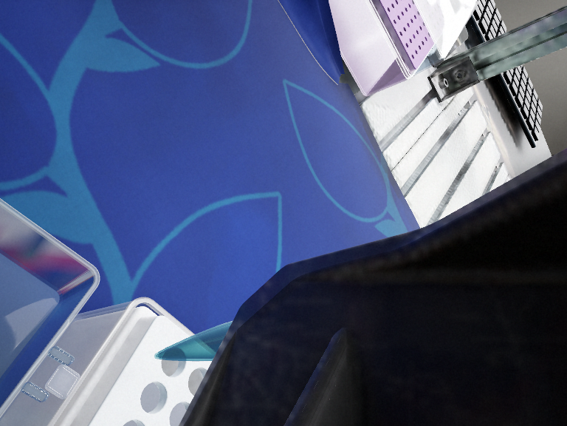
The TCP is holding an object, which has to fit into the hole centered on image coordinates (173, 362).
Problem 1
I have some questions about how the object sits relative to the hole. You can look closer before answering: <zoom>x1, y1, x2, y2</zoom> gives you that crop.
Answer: <zoom>30, 186, 270, 426</zoom>
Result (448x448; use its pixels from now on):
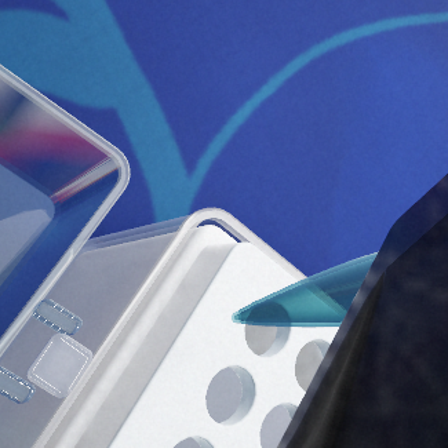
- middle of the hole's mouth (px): (268,329)
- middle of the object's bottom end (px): (236,317)
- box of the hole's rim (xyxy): [245, 302, 290, 357]
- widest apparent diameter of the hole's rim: 55 px
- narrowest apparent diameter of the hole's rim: 45 px
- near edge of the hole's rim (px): (245,329)
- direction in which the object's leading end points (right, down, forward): [-0.53, 0.30, 0.79]
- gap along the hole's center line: 6.6 mm
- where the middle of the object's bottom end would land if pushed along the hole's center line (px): (211,318)
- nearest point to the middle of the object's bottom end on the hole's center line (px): (293,329)
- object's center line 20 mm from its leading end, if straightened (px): (323,315)
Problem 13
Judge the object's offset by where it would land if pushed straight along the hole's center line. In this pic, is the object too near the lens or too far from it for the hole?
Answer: Too near
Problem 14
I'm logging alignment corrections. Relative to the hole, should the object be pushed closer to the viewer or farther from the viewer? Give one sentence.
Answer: It should be pushed farther from the viewer.
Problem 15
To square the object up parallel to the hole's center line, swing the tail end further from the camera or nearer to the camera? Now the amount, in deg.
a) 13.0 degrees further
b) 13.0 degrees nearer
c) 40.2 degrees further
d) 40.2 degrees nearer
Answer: a
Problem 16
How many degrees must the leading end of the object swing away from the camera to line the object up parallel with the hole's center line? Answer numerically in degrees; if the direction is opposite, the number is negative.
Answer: -13.0
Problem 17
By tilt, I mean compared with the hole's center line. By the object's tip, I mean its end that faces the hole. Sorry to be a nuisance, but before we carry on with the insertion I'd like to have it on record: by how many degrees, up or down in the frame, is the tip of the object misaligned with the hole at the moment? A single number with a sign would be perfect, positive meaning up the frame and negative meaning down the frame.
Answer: -3.0°
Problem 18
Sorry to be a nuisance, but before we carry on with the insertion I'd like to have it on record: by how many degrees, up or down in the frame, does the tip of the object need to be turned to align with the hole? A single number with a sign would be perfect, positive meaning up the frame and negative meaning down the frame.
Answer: +3.0°
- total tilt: 13.3 degrees
